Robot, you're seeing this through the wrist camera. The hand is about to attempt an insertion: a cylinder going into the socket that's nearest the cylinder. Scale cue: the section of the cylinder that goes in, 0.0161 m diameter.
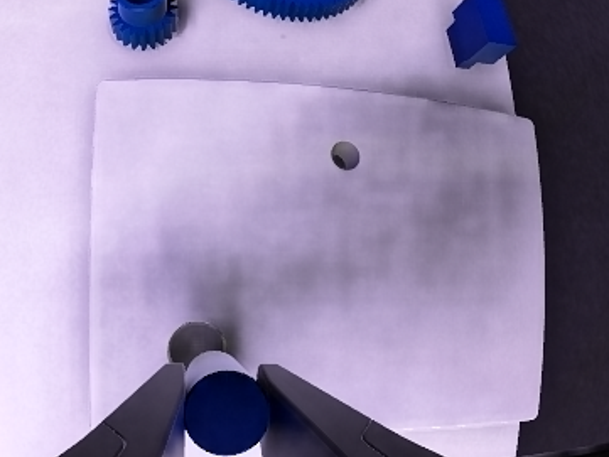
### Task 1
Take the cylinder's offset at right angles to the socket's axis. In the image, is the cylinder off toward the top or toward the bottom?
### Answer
Bottom
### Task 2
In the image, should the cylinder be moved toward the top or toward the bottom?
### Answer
Top
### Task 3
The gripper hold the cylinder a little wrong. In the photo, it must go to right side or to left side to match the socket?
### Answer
Left side
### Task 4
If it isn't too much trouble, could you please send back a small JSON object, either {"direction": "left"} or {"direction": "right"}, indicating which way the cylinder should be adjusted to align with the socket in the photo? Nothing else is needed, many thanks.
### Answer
{"direction": "left"}
